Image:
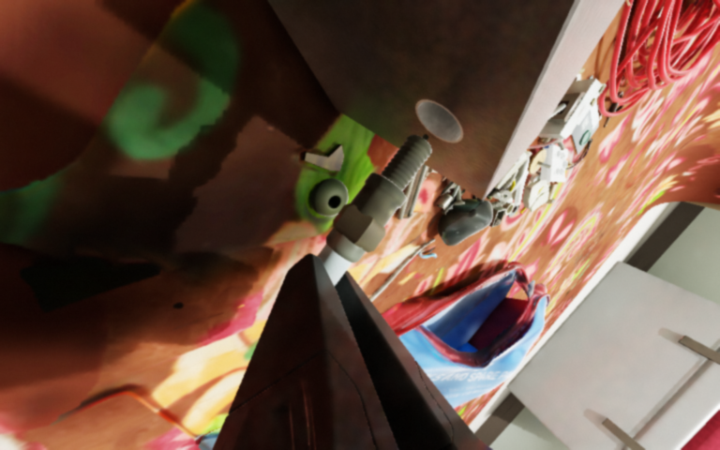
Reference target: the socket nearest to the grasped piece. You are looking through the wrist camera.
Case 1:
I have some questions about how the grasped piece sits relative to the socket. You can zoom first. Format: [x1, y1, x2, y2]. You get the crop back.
[280, 40, 510, 270]
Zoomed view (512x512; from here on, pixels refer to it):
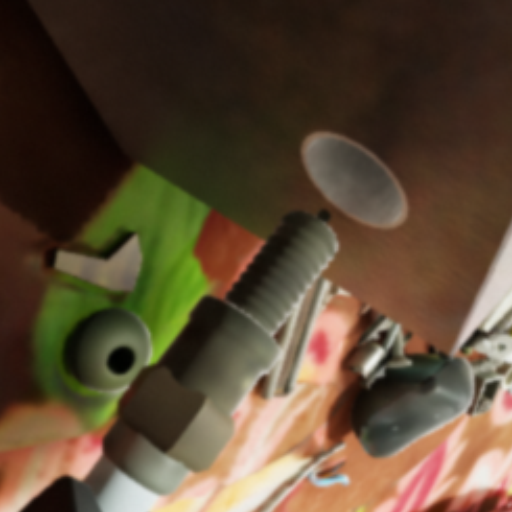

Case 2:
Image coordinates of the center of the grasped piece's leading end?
(326, 212)

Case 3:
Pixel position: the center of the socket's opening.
(352, 183)

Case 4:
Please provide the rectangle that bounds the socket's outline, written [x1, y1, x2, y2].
[305, 137, 402, 224]

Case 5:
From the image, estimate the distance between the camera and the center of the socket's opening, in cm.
8.0 cm

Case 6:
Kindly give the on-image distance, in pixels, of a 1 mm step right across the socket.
7.5

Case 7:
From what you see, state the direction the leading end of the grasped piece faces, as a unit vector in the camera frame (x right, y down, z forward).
[0.59, -0.81, 0.01]

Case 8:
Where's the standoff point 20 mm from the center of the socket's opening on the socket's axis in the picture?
(255, 300)

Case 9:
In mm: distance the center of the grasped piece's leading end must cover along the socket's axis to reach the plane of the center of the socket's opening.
2.8 mm

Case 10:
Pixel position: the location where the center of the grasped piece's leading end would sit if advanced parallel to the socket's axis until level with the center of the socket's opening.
(339, 197)

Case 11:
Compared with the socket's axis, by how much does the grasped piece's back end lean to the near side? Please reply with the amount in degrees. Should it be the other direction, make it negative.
+3.0

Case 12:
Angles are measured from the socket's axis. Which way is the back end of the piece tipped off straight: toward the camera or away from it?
The back end is tipped toward the camera.

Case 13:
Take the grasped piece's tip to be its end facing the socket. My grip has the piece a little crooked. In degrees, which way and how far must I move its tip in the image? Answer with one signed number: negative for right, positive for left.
-3.1°

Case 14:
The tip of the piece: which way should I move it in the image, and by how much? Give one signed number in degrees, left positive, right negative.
-3.1°

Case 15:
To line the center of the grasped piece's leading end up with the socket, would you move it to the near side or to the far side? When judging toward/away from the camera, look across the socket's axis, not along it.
near side

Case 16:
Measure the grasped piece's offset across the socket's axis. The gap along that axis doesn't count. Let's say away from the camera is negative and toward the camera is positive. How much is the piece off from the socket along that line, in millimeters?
-5.5 mm
